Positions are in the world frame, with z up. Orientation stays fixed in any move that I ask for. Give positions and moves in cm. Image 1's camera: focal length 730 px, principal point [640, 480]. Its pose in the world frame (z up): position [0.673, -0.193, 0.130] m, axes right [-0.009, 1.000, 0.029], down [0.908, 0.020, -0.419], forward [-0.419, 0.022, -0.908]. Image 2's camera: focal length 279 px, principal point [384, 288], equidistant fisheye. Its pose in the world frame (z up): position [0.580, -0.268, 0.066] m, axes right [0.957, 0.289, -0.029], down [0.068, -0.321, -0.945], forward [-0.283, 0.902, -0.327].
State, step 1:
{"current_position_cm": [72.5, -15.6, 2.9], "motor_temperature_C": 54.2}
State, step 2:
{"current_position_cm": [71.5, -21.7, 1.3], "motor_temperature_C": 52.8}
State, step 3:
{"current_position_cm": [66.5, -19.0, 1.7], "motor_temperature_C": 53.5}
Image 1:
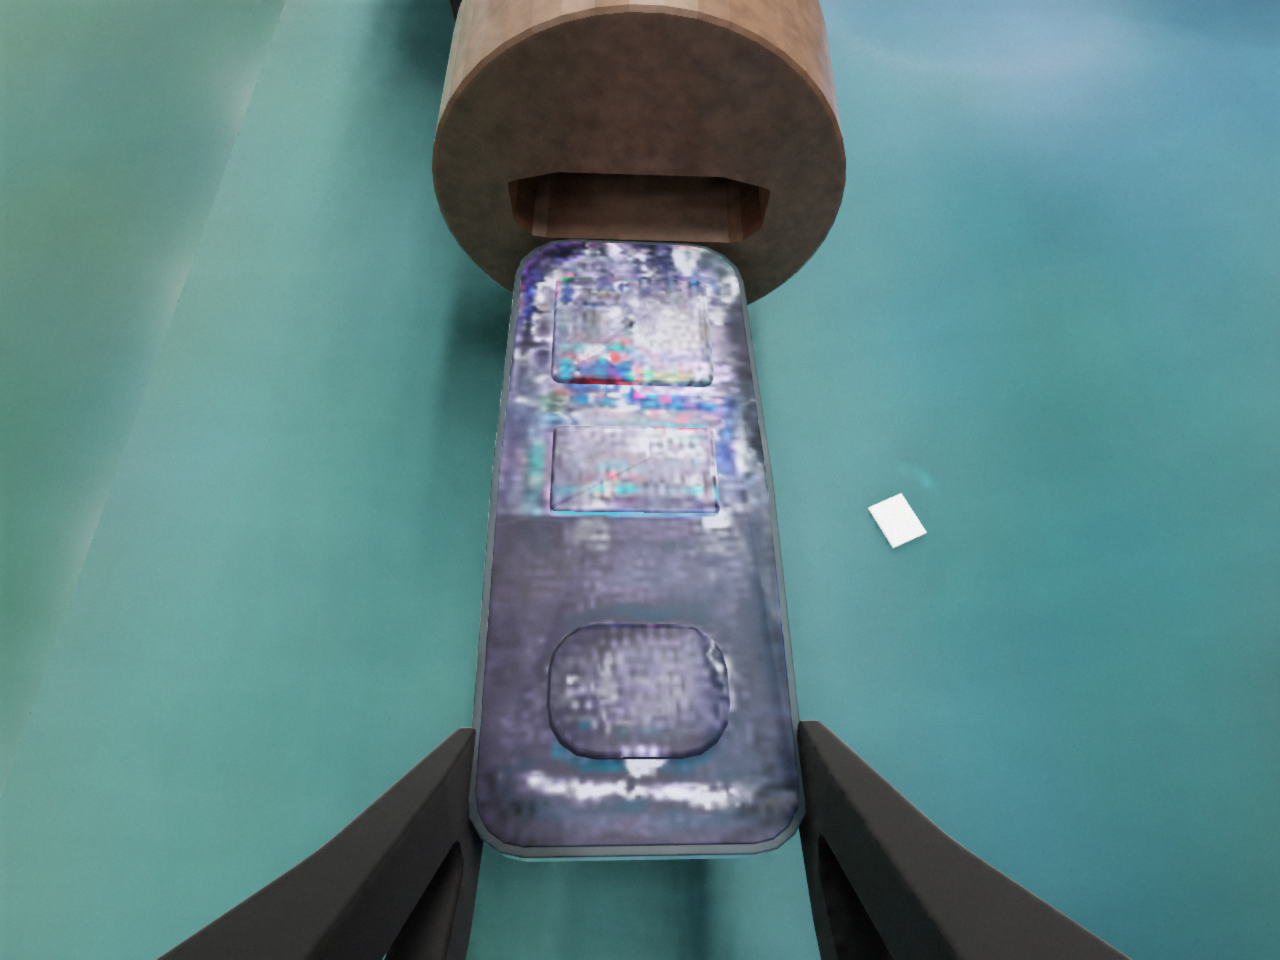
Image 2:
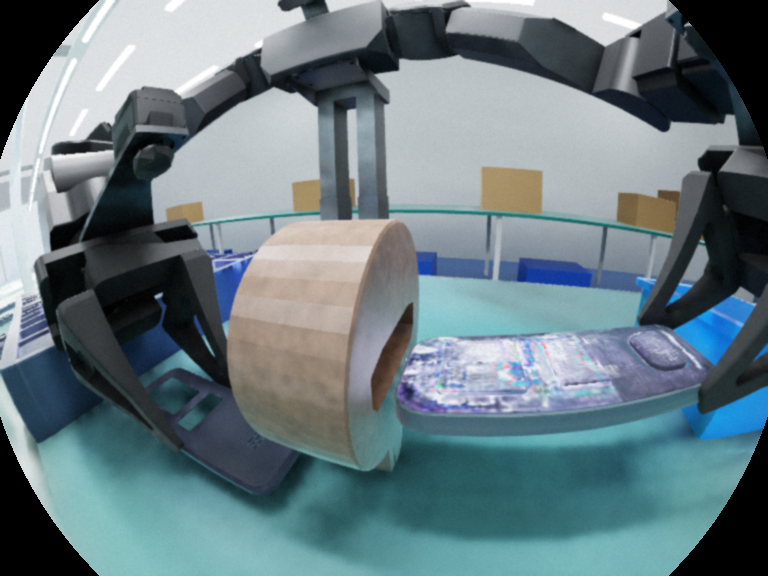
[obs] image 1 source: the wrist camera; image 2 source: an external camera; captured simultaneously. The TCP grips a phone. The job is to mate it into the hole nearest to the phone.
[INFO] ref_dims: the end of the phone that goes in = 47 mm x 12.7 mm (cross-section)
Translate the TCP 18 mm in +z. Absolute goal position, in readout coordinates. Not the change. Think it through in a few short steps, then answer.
Now at [66.5, -19.0, 1.7]
Move by [0.0, 0.0, 1.8]
x: 66.5 + 0.0 = 66.5
y: -19.0 + 0.0 = -19.0
z: 1.7 + 1.8 = 3.5
Answer: [66.5, -19.0, 3.5]
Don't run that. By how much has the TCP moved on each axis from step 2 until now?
[-5.0, 2.7, 0.4]
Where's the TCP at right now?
[66.5, -19.0, 1.7]
